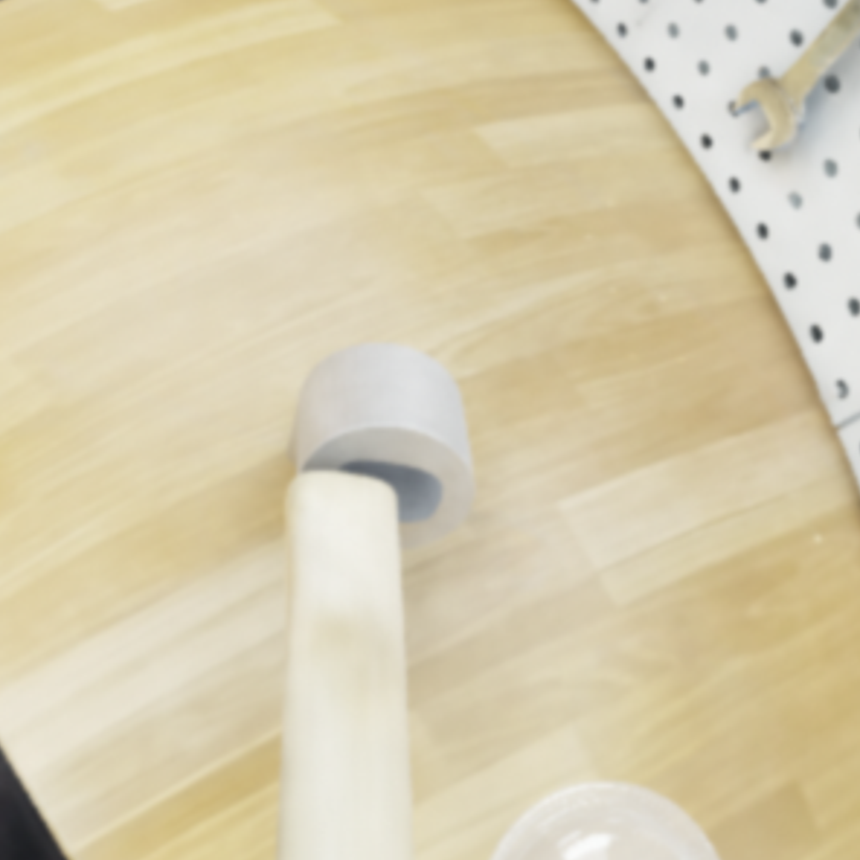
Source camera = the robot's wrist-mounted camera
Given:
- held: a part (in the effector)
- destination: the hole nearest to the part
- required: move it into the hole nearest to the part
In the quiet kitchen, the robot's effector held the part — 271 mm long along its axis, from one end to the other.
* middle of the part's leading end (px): (340, 496)
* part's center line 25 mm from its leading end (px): (342, 567)
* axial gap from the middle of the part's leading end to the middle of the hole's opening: 2.2 mm
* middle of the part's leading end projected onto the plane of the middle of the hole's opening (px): (340, 490)
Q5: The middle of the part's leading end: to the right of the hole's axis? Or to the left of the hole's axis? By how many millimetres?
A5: 11.5 mm left
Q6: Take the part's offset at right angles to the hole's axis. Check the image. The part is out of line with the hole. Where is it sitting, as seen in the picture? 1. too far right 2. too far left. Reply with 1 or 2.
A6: 2
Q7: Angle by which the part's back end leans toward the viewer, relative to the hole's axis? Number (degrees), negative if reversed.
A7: -3
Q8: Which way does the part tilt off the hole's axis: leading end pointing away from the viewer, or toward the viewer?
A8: toward
